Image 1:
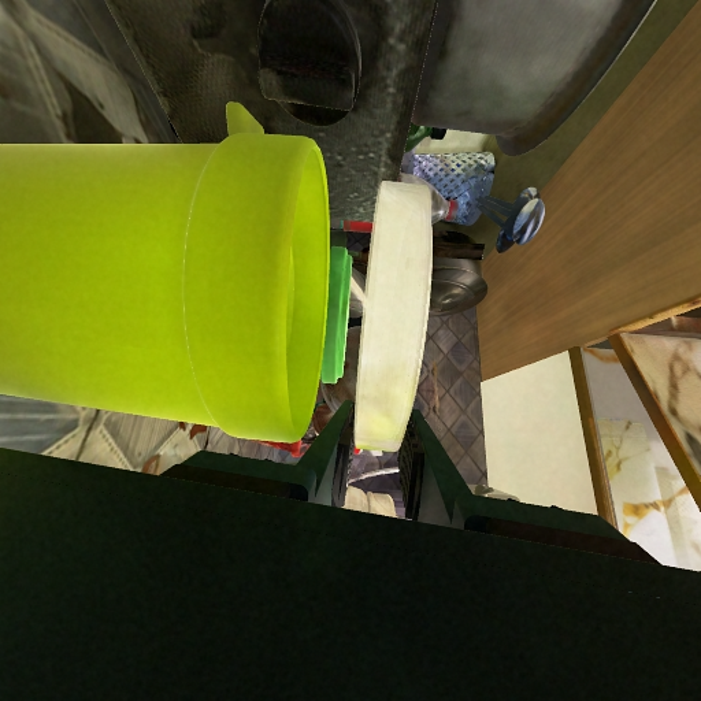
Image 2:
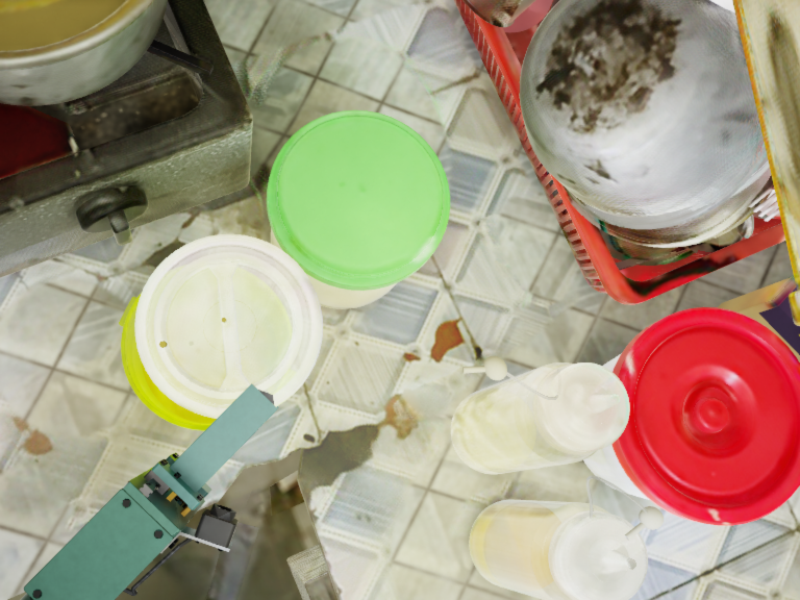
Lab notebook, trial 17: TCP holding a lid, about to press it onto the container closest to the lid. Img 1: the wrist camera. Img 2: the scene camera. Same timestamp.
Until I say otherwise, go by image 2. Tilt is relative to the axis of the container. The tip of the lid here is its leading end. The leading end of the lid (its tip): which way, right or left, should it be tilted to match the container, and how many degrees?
Left, 3.7°
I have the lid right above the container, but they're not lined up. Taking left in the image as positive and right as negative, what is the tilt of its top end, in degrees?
3.7°
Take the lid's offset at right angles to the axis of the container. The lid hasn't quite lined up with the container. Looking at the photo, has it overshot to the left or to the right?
It has overshot to the right.
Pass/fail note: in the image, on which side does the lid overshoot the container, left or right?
Right
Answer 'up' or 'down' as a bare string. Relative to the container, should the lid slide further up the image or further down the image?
down
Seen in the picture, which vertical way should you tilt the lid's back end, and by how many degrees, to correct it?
Up, 5.0°
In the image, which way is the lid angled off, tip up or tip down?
Tip up
